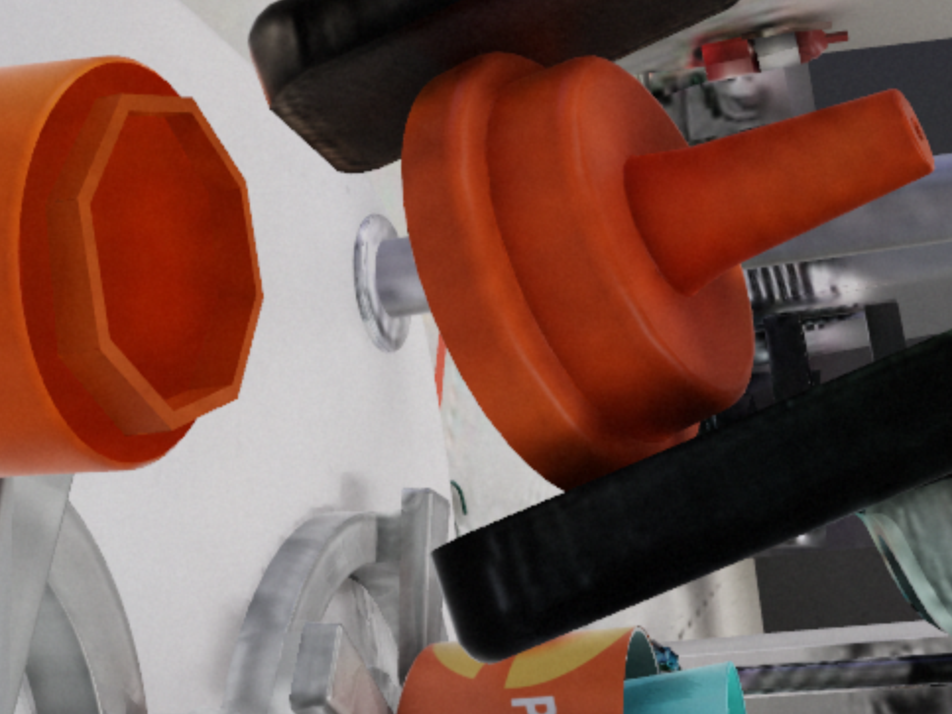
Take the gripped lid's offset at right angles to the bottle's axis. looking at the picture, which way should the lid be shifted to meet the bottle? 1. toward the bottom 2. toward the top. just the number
2
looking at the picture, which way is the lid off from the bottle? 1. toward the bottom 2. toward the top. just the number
1
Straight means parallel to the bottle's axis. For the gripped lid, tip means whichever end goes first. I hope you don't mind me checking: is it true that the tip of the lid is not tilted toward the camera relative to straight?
Yes
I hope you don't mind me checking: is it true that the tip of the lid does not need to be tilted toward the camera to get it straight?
No
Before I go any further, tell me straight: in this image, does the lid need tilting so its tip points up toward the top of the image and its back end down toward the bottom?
Yes
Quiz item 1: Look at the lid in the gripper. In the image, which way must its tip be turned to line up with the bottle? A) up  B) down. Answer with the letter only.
A
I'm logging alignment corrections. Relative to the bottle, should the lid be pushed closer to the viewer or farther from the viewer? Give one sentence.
It should be pushed farther from the viewer.
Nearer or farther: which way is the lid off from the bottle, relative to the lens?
Nearer
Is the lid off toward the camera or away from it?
toward
